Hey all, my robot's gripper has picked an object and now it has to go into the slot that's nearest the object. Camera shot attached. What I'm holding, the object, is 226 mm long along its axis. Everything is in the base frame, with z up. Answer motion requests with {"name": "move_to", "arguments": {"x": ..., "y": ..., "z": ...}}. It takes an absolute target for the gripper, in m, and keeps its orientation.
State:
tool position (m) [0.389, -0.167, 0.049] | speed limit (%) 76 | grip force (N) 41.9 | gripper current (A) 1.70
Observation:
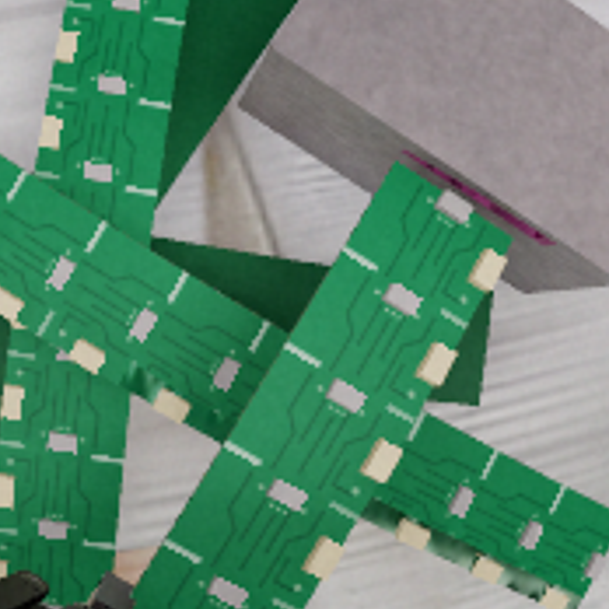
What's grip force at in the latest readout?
41.9 N

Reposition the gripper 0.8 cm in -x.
{"name": "move_to", "arguments": {"x": 0.381, "y": -0.167, "z": 0.049}}
